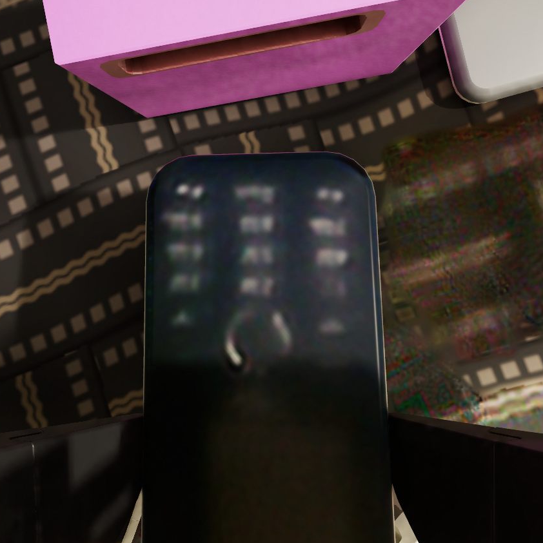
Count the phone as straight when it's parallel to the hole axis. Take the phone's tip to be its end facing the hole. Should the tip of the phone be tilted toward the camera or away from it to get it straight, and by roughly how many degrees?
Toward the camera, 13°

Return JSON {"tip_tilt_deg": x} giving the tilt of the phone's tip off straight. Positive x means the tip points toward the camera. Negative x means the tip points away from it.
{"tip_tilt_deg": -13}

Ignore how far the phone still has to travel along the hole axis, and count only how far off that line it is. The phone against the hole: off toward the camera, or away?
away

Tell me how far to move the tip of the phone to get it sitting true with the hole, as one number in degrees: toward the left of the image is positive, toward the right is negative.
8°

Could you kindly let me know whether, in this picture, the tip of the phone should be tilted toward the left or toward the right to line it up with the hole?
The tip should be tilted toward the left.
